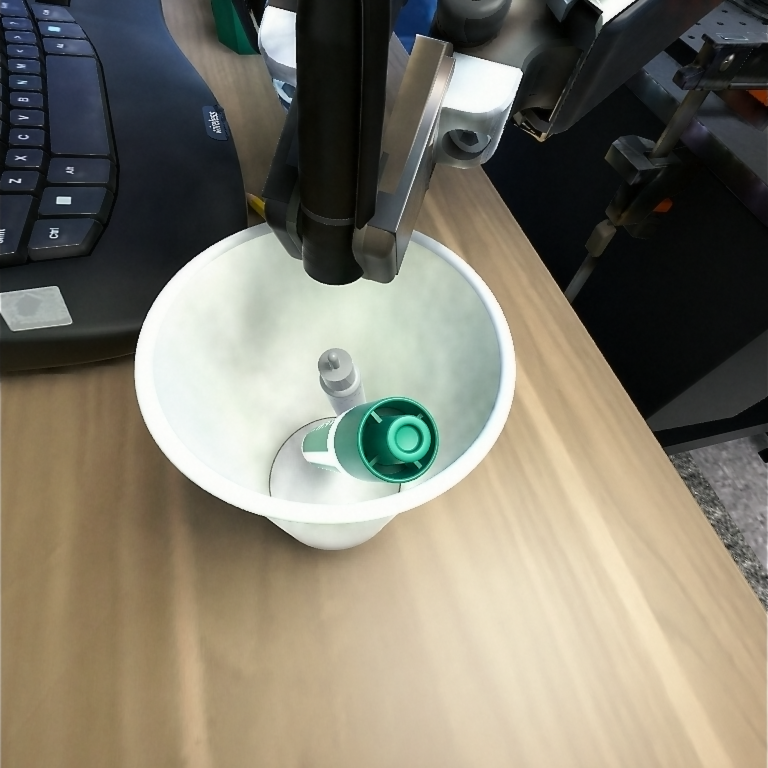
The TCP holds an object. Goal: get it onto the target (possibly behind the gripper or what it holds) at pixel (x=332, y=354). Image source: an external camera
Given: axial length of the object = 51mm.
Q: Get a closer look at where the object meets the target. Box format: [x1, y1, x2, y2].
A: [140, 60, 470, 390]
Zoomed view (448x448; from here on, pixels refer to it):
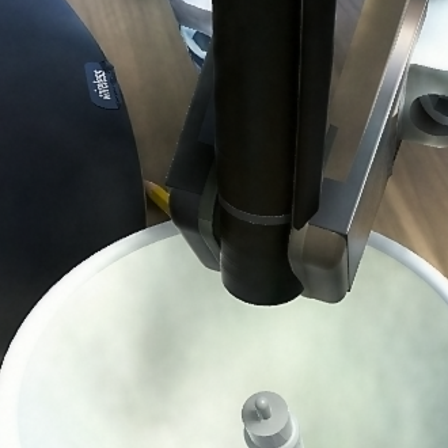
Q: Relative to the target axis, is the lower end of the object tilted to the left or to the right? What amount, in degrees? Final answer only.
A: Left, 1°
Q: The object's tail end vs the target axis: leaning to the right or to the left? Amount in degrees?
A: Right, 1°
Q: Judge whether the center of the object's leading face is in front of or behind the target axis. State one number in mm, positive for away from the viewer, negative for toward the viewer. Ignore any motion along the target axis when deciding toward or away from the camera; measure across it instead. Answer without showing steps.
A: 3
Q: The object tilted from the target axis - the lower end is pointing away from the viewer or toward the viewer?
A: Toward
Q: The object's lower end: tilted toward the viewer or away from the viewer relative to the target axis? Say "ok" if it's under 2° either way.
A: Toward
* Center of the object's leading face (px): (264, 276)
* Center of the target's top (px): (261, 400)
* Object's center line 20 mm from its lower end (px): (267, 141)
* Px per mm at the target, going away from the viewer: 4.6
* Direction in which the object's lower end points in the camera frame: [-0.11, 0.56, 0.82]
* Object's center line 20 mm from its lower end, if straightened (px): (265, 146)
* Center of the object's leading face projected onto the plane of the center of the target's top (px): (264, 386)
